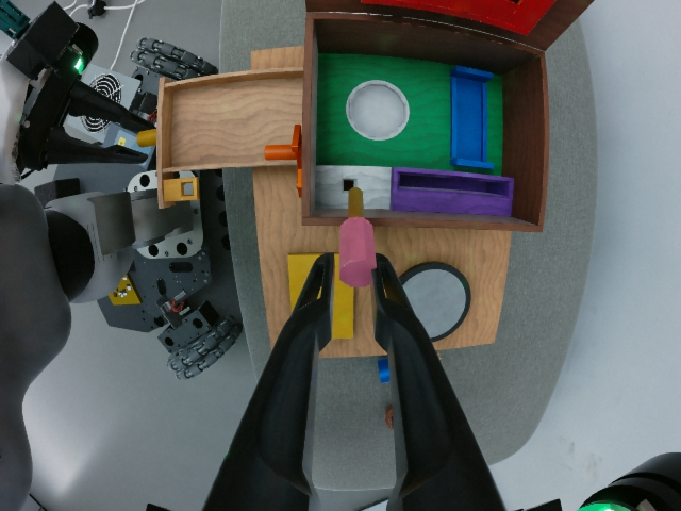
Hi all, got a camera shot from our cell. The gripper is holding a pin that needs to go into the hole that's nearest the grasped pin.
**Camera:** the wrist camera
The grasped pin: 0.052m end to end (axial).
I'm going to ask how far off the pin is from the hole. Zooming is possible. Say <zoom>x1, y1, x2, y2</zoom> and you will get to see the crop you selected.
<zoom>290, 130, 400, 240</zoom>
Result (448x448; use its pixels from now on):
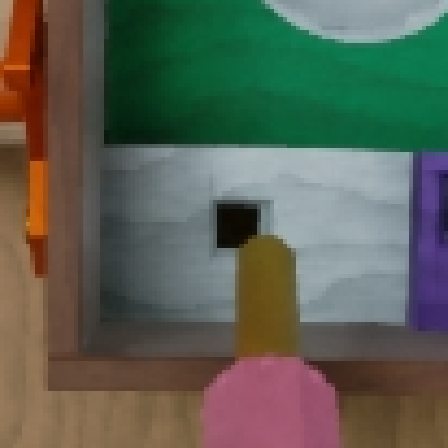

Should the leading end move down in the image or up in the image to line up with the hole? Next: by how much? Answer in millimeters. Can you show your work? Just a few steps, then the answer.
Leading end at [265, 247], hole at [242, 230]
Gap along the axis ≈ 42.9 mm
Pushed straight in, it lands at [243, 230]
Its miss has a component of 0.1 px up in the image
Scale that way ≈ 7.05 px/mm
Offset = 0.1 / 7.05 = 0.0 mm
Final answer: 0.0 mm

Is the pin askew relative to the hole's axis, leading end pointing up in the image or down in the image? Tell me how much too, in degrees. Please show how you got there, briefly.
Leading end at [265, 247]
30 mm back along its center line: [270, 413]
If it were straight, that would be at [291, 268]
The difference has a component of 150.1 px down in the image
At about 11.81 px/mm, that's 150.1 / 11.81 = 12.7 mm
Its back end leans asin(12.7 / 30) = 25° that way, so its leading end points up in the image
Final answer: Up, 25°

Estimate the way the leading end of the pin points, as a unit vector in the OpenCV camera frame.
[0.03, -0.65, 0.76]
